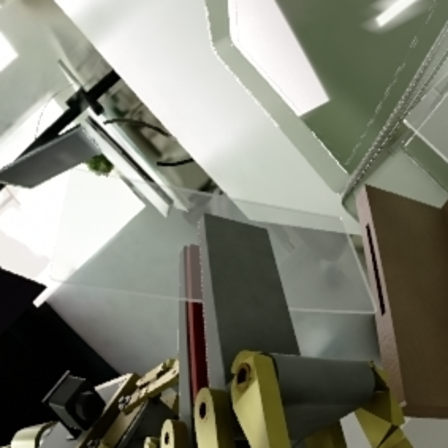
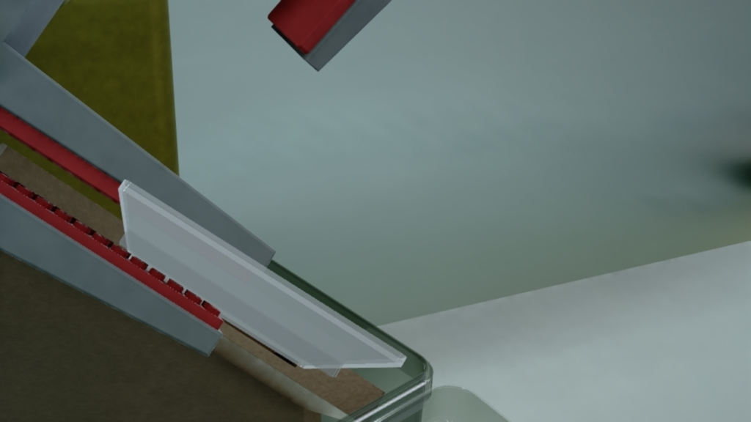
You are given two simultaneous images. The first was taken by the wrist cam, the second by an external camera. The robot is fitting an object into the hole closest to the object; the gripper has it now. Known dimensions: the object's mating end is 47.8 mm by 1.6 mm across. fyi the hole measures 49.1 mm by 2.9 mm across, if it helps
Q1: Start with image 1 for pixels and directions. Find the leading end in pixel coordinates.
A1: (358, 262)

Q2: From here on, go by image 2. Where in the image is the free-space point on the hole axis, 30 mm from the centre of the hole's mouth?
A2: (255, 314)

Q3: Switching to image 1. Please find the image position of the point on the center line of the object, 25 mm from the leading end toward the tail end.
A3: (303, 255)

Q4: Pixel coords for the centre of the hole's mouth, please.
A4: (375, 265)

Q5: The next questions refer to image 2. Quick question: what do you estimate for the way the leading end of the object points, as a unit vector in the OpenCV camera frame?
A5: [-0.19, 0.13, 0.97]

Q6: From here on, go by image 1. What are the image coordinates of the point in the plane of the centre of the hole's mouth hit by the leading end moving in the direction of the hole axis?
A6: (377, 266)

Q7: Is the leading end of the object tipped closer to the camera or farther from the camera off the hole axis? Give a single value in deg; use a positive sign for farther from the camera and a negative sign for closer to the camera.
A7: 12

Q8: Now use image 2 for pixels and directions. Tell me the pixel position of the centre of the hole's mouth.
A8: (217, 310)

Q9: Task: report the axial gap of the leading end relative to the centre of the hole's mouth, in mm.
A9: 9

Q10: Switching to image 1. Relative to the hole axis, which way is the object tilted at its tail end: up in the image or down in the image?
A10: down

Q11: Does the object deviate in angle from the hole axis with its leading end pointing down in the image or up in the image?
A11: up

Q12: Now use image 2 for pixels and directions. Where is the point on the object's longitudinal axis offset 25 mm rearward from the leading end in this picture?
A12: (225, 306)

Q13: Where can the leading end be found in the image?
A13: (218, 311)

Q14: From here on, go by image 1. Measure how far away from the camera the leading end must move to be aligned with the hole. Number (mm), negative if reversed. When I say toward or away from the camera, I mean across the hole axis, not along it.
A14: 2

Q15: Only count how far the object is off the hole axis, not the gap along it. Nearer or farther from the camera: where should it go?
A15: farther

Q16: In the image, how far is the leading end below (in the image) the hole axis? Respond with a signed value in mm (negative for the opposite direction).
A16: 0

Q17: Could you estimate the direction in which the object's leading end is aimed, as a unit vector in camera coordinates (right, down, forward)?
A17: [0.91, 0.20, 0.36]

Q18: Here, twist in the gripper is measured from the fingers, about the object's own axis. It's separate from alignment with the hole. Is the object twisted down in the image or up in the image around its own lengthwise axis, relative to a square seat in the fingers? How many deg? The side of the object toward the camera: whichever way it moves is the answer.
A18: 0°

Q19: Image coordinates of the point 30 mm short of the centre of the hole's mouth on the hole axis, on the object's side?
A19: (307, 247)

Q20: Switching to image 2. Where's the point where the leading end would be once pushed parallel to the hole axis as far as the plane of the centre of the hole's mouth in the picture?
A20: (208, 310)
